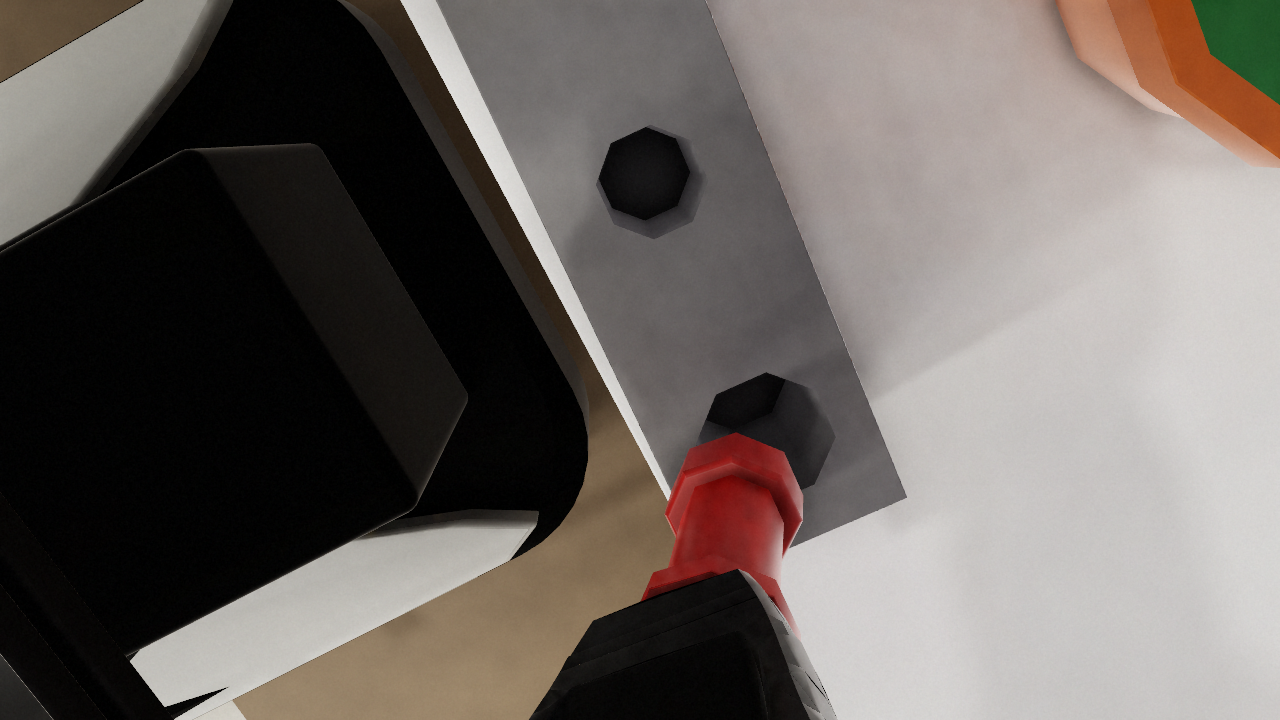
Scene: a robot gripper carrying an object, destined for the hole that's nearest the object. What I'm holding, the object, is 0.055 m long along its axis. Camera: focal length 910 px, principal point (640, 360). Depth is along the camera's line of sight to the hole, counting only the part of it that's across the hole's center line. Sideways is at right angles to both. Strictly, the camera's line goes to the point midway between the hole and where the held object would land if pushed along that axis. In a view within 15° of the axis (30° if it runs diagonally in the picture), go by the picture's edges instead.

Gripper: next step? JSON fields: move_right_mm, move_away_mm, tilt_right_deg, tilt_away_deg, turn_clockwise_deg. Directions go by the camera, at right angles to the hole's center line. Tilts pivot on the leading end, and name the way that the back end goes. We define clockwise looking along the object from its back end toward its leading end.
{"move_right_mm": 7.5, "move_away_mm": -2.4, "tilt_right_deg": 13, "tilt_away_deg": 0, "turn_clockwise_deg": 0}
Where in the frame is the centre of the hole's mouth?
(766, 440)
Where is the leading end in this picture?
(737, 489)
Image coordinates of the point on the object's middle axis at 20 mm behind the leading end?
(726, 556)
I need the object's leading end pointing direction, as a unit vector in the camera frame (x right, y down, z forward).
[0.17, -0.33, 0.93]
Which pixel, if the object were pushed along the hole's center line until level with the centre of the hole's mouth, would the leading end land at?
(730, 470)
